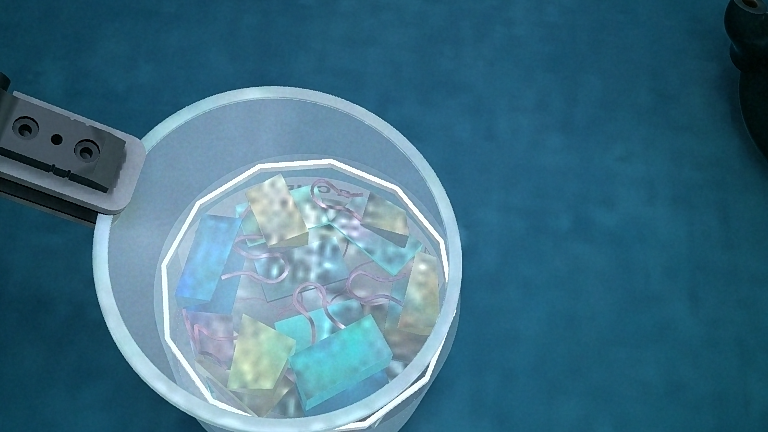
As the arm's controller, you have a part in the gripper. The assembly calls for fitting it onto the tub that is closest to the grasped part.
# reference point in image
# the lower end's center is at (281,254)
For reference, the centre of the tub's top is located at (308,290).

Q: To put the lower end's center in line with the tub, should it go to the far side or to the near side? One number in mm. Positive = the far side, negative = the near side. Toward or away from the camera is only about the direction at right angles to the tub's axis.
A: 4.5

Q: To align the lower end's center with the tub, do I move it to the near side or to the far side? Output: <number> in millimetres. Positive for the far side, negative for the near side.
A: 4.5

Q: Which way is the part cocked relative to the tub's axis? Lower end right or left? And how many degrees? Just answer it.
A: left, 4°

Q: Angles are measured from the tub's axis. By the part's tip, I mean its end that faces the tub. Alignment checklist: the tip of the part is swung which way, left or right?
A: left

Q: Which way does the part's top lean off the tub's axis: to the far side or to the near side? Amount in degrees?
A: near side, 3°

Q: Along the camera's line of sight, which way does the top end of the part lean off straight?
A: Toward the camera

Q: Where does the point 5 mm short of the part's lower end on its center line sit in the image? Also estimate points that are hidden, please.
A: (283,248)

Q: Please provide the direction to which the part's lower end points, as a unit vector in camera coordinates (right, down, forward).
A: [-0.18, 0.37, 0.91]

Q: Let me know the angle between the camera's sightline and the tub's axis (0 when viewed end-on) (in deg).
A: 21°

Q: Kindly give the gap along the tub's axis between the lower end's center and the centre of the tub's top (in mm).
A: 38.6 mm

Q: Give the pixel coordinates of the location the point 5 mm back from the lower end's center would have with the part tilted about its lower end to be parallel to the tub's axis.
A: (282,247)

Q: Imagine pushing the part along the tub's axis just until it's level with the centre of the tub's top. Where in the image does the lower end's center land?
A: (280,301)
